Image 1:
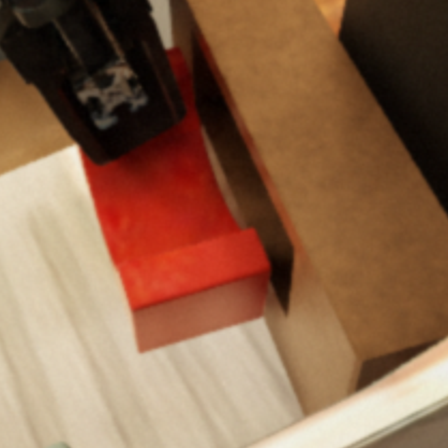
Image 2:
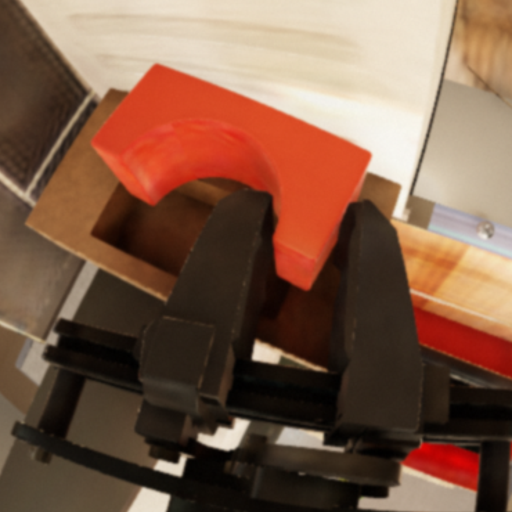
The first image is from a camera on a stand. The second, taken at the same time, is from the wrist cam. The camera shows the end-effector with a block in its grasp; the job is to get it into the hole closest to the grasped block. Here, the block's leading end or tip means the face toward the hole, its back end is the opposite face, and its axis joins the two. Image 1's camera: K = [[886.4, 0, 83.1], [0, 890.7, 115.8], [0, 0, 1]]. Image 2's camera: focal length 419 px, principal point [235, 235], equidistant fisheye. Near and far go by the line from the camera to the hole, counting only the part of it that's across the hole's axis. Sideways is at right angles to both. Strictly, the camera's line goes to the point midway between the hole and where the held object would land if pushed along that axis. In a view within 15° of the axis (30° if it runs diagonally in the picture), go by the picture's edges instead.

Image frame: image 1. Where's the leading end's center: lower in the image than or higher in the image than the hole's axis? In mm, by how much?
Lower, 1.4 mm
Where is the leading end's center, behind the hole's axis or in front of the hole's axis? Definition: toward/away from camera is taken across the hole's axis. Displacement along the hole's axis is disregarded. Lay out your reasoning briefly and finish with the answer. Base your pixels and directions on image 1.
Image 1: leading end at [220, 177], hole at [236, 166]
Image 2: leading end at [237, 198], hole at [196, 230]
Let g be the gap along the axis, d the offset away from image 1's camera, and s the offset downward in image 1
s ≈ 1.4 mm
In image 1 it looks 4.4 mm out along the axis: 0.98 g + 0.2 d = 4.4
In image 2 it looks 14.9 mm across the axis (right is positive): 1.0 d + 0.01 s = 14.9
Solving: g = 1.5 mm, d = 14.9 mm
Answer: Behind
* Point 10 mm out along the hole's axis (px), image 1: [193, 178]
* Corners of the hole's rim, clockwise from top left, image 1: [190, 25], [294, 249], [287, 320], [194, 106]
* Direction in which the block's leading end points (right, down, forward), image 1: [0.96, -0.27, 0.05]
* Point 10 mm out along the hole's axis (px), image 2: [189, 218]
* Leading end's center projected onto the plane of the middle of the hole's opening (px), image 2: [238, 200]
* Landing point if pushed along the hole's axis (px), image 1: [226, 176]
